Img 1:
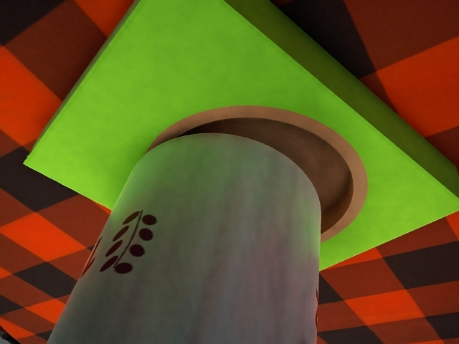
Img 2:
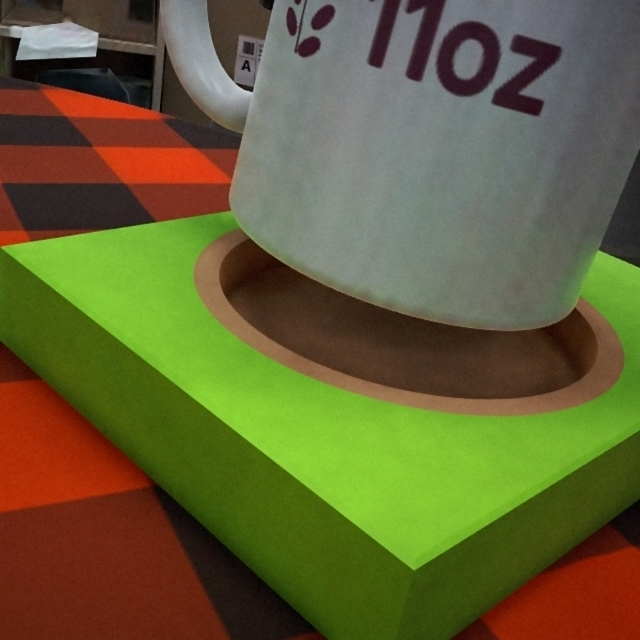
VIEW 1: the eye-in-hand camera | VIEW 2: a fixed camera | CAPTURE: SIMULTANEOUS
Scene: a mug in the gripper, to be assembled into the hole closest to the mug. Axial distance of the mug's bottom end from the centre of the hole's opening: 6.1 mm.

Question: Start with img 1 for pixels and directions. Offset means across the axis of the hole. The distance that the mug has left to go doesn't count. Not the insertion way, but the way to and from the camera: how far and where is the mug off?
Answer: 4.3 mm too far from the camera
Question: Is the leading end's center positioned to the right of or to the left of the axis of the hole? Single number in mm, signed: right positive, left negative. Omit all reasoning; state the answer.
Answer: -11.2
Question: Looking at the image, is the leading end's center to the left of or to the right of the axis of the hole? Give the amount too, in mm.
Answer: Left, 11.2 mm
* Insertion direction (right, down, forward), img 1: [0.11, -0.73, 0.67]
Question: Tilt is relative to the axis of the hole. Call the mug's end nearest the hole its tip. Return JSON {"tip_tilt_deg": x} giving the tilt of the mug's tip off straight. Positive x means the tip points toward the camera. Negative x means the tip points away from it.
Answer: {"tip_tilt_deg": -5}
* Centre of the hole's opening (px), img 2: (407, 296)
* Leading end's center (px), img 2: (398, 251)
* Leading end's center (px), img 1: (222, 207)
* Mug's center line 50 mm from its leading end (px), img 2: (468, 35)
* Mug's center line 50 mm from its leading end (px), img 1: (198, 311)
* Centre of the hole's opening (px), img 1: (250, 193)
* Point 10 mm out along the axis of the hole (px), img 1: (248, 211)
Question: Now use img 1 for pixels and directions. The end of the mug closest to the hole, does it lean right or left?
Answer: It leans right.
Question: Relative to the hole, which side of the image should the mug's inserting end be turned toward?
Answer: Left
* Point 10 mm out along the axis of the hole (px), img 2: (416, 256)
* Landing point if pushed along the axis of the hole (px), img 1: (224, 196)
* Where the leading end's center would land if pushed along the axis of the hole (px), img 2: (393, 274)
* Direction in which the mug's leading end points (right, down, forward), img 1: [0.16, -0.66, 0.73]
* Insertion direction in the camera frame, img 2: [-0.16, 0.89, 0.44]
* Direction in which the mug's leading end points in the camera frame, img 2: [-0.26, 0.88, 0.40]
